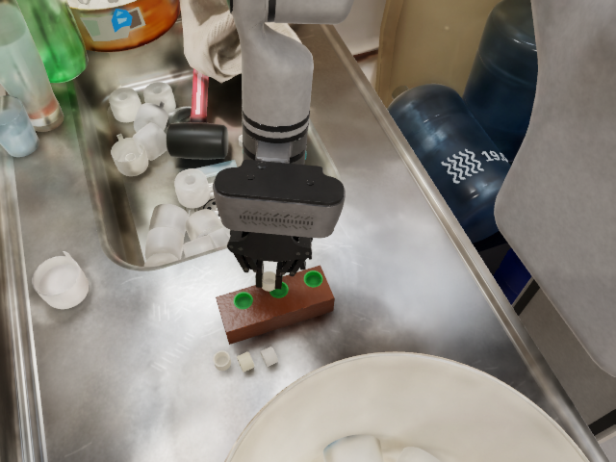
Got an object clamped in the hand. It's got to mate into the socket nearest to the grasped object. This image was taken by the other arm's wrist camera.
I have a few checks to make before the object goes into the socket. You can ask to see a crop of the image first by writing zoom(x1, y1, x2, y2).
zoom(240, 230, 340, 330)
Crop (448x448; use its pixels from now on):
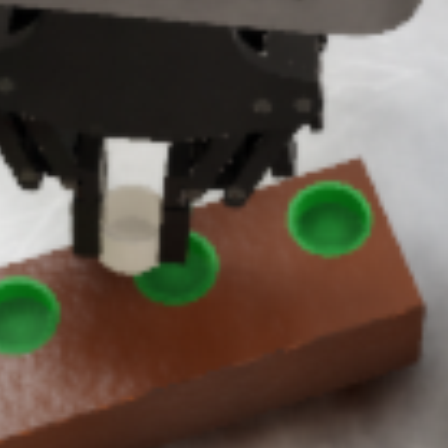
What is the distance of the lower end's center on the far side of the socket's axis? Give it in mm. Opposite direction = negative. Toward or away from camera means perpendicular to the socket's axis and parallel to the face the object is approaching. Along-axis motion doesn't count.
2
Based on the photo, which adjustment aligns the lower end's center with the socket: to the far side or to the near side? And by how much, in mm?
2 mm to the near side
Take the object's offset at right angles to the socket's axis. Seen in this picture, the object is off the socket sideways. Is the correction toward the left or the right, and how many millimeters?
Toward the right, 11 mm
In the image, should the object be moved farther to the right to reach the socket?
Yes
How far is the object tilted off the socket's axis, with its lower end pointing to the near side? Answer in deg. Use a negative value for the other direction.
6
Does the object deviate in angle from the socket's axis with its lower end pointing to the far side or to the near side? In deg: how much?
6 degrees to the near side
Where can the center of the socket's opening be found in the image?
[175, 266]
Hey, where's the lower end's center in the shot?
[130, 245]
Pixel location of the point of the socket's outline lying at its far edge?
[171, 233]
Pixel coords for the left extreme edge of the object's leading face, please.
[94, 247]
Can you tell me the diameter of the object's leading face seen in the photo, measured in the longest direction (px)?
73
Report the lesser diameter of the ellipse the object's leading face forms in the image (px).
60
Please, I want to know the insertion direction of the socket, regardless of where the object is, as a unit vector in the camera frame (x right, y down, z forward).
[-0.01, 0.56, 0.83]
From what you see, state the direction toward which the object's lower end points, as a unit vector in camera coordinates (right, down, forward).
[-0.07, 0.65, 0.75]
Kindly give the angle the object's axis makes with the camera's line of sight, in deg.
35
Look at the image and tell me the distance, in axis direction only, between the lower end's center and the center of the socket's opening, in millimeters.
10
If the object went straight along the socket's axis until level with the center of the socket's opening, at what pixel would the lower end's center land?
[132, 265]
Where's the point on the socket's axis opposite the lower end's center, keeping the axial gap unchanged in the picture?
[173, 247]
